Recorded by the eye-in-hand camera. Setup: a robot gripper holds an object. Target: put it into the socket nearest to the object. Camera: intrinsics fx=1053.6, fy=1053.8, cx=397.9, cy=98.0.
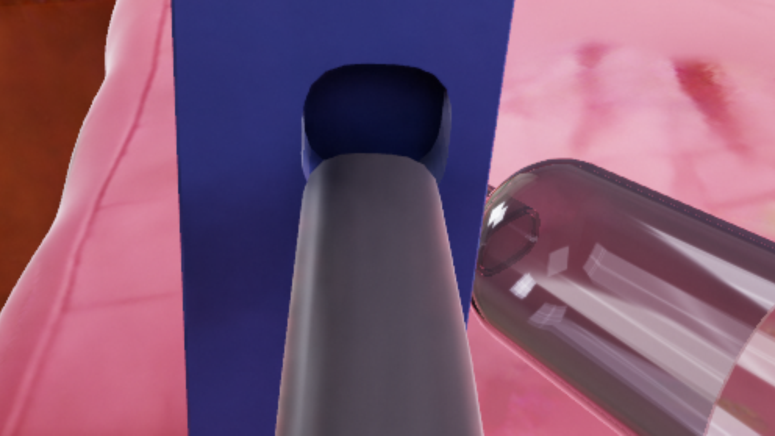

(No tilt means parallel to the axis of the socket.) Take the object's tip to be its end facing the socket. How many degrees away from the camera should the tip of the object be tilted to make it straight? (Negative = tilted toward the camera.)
-14°

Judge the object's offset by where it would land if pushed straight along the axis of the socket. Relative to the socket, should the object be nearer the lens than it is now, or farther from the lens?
Nearer

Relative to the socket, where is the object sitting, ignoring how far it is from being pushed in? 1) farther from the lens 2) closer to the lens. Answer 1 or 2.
1

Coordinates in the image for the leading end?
(370, 227)

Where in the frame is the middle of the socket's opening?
(375, 139)

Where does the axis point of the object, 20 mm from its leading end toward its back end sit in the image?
(372, 290)

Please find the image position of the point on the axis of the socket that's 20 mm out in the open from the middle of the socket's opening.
(380, 216)

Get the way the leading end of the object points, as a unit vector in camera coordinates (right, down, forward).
[-0.04, -0.30, 0.95]

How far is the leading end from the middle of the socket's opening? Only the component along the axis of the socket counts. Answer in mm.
12.1 mm

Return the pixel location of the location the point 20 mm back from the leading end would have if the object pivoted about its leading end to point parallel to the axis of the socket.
(373, 319)

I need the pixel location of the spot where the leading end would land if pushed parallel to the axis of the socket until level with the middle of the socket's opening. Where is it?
(368, 181)

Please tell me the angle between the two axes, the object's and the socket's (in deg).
14°
